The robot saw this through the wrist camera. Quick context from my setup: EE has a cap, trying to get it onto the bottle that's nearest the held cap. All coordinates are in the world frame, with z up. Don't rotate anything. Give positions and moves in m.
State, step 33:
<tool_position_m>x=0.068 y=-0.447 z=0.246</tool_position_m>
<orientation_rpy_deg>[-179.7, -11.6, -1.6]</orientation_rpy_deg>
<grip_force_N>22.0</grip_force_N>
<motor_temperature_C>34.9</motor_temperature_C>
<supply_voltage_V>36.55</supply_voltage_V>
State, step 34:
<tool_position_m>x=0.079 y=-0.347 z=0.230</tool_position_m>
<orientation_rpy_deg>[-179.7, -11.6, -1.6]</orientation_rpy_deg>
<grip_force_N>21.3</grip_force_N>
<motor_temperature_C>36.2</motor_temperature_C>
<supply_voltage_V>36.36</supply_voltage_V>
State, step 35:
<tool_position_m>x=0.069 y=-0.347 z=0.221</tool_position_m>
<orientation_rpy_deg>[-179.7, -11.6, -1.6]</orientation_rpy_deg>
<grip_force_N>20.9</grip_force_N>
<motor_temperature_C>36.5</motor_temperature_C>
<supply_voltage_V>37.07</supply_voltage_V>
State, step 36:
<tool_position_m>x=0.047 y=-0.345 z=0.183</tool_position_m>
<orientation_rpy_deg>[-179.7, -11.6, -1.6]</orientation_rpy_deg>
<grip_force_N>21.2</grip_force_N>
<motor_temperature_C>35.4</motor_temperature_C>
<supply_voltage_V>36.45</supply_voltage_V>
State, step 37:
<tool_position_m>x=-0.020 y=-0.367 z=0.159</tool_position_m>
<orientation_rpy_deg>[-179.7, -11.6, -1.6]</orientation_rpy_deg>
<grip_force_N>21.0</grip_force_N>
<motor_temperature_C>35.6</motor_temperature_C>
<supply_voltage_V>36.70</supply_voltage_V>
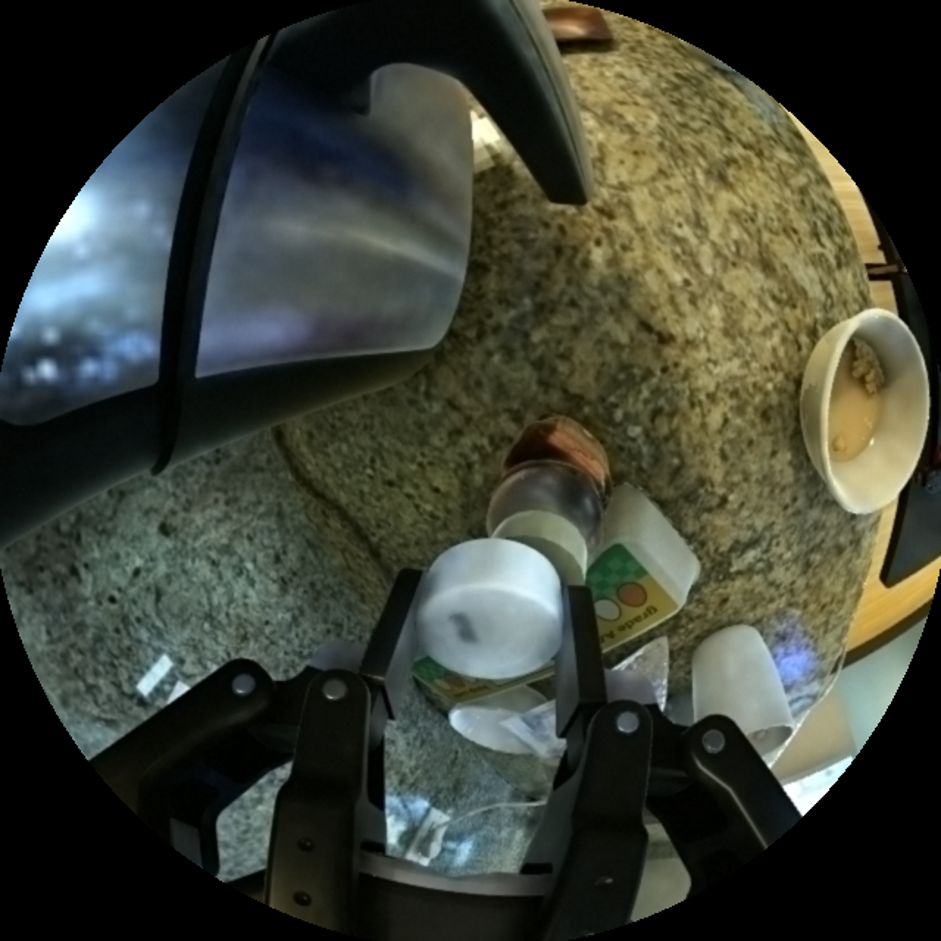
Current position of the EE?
x=-0.020 y=-0.367 z=0.159

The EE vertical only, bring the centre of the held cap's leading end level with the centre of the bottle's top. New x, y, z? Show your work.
Now at x=-0.020 y=-0.367 z=0.159
Move by x=0.000 y=0.000 z=-0.010
x: -0.020 + 0.000 = -0.020
y: -0.367 + 0.000 = -0.367
z: 0.159 - 0.010 = 0.149
Final answer: x=-0.020 y=-0.367 z=0.149
